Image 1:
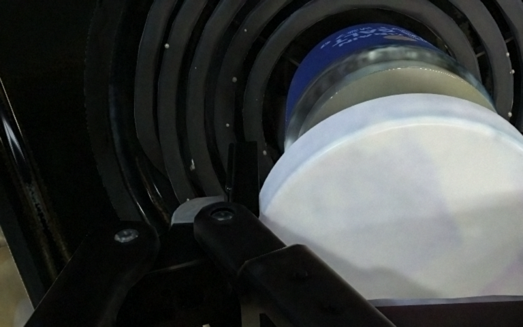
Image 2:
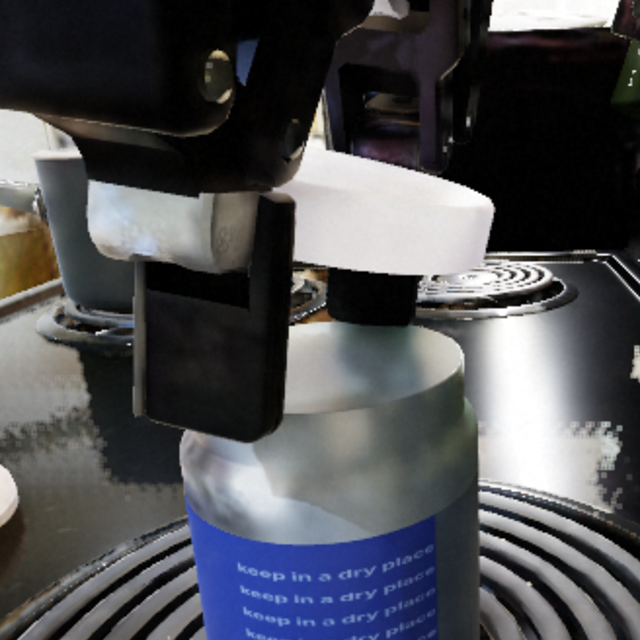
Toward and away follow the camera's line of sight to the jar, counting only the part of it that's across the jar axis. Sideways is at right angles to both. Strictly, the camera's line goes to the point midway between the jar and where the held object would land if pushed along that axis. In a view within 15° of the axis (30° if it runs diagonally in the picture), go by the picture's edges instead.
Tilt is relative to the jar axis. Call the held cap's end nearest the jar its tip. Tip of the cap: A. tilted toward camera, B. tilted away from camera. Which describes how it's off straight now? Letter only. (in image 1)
A

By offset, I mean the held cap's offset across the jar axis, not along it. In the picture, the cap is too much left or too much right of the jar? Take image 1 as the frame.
Too much left

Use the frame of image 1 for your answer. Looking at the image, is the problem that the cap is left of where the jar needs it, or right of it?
It's left of it.

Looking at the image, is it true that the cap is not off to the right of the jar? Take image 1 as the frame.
Yes
